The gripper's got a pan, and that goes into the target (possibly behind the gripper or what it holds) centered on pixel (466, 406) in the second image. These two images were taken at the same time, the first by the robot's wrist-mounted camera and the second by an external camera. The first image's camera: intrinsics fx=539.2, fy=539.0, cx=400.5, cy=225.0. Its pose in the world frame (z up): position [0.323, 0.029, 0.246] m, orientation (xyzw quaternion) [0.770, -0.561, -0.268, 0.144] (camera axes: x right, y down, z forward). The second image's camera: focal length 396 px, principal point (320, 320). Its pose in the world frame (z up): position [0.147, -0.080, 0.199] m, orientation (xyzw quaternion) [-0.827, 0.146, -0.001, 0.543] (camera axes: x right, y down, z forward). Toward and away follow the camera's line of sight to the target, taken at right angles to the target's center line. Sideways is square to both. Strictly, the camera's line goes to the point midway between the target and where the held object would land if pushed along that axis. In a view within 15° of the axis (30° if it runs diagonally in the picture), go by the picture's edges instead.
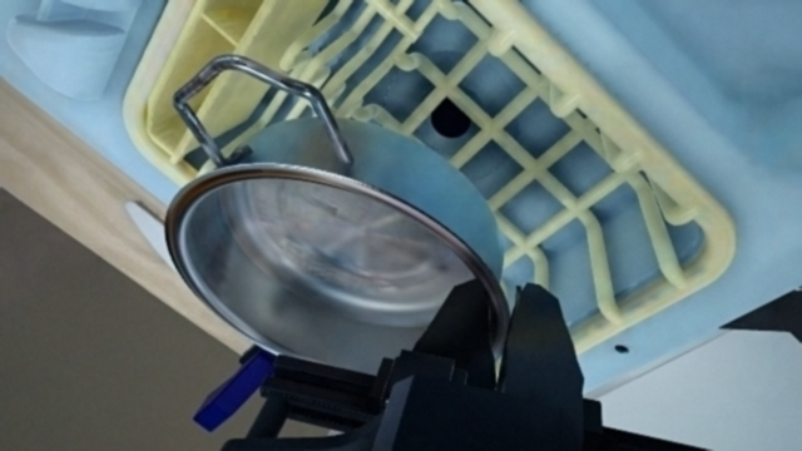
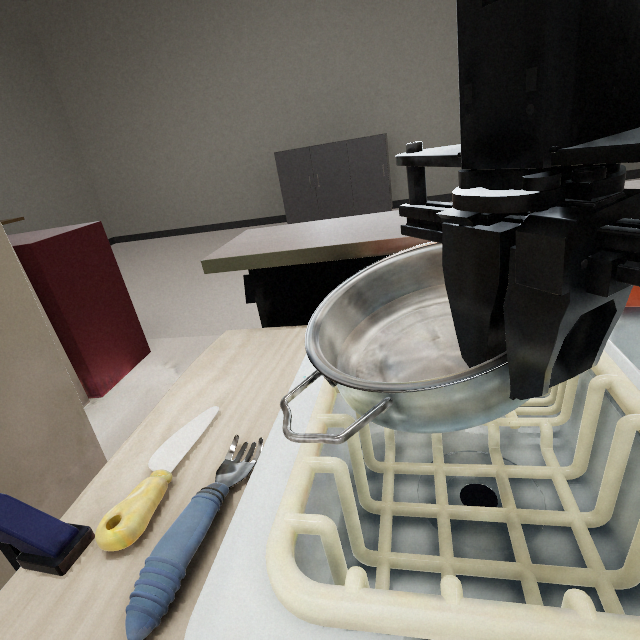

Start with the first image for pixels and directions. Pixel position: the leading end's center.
(363, 226)
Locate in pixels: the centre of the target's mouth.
(421, 207)
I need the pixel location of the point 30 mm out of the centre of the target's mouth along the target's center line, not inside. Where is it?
(399, 257)
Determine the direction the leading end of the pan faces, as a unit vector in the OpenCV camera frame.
[0.26, -0.72, 0.65]
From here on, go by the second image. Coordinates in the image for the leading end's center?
(439, 354)
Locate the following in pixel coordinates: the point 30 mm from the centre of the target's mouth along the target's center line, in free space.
(465, 343)
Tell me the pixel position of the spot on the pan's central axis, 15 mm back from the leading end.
(431, 327)
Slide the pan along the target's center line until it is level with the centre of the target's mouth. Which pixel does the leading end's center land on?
(441, 389)
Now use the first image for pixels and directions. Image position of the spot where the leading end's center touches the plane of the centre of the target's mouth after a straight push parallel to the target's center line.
(379, 199)
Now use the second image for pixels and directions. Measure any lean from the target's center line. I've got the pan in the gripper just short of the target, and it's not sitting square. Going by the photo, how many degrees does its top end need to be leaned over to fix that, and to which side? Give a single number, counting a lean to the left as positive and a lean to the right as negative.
-11°
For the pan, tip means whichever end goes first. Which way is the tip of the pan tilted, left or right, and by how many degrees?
Right, 11 degrees
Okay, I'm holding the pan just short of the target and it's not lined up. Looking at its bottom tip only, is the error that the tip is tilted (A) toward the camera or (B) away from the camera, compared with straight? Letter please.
B
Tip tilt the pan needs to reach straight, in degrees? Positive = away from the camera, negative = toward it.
-10°
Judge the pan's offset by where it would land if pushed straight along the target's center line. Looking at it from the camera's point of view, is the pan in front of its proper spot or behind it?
behind
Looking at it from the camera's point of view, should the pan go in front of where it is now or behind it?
front
